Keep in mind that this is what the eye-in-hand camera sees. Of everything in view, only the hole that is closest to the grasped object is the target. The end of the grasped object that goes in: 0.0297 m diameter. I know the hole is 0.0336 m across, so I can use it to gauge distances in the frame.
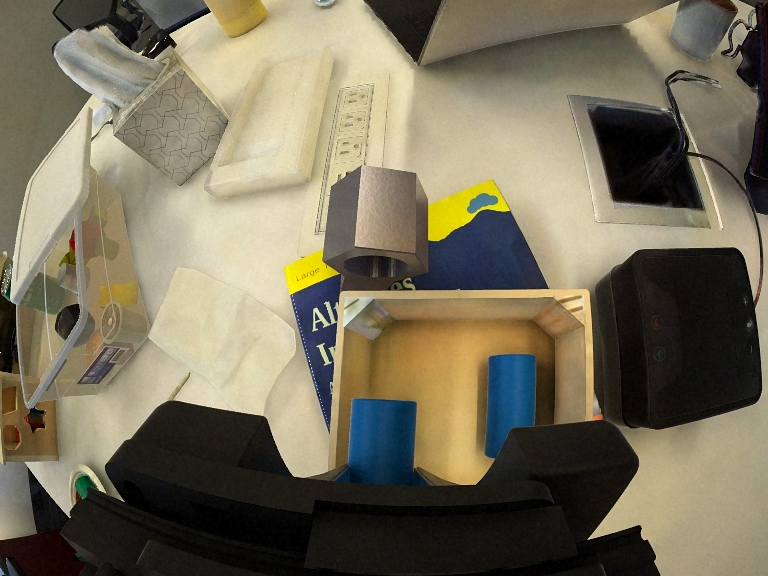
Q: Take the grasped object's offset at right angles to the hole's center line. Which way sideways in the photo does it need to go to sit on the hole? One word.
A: left
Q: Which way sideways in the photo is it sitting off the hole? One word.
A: right
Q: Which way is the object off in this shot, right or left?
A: It's off to the right.
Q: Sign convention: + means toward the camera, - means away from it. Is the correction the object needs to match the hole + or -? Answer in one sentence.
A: The correction is -.
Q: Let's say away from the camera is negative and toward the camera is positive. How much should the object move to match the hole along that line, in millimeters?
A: -5.2 mm
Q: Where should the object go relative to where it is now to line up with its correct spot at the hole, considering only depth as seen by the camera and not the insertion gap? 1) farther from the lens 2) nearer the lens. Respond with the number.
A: 1
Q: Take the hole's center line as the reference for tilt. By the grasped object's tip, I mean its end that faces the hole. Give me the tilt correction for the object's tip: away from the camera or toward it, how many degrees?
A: Toward the camera, 4°
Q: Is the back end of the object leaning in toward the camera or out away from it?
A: toward
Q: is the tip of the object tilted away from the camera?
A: yes
